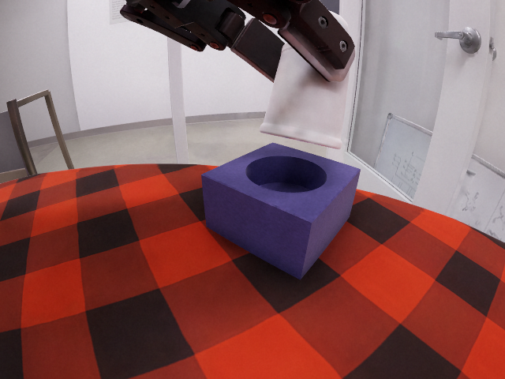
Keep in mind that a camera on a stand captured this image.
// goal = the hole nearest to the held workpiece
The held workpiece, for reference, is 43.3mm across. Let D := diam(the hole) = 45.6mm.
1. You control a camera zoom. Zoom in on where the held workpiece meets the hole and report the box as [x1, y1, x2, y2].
[220, 40, 420, 240]
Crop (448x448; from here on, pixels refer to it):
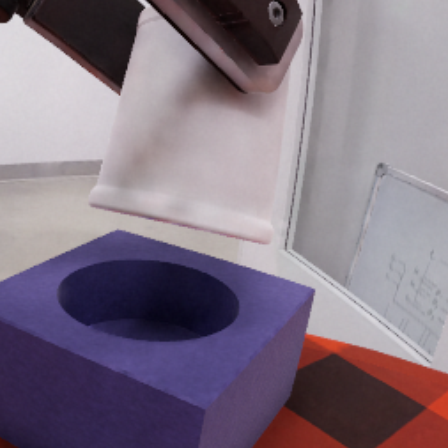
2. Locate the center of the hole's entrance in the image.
(148, 294)
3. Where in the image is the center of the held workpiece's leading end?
(179, 225)
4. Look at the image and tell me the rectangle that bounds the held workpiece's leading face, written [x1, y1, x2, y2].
[87, 206, 270, 246]
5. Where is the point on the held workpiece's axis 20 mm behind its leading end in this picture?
(195, 141)
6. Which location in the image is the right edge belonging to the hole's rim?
(239, 303)
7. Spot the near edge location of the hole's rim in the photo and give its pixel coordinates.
(142, 340)
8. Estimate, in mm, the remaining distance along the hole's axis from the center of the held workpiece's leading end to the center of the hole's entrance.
19.4 mm
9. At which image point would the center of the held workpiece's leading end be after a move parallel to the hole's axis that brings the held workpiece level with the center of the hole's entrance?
(171, 300)
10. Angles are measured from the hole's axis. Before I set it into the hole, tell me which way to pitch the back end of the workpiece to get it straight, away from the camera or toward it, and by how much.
Toward the camera by 19°
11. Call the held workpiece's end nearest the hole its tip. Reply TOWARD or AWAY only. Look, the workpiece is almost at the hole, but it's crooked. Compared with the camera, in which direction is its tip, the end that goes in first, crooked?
TOWARD
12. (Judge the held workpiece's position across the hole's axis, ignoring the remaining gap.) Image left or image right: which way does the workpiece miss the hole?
Image right
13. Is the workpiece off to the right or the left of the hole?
It's off to the right.
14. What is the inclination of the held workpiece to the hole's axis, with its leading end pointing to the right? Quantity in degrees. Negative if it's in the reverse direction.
-7
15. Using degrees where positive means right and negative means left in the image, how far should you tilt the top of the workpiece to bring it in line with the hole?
-7°
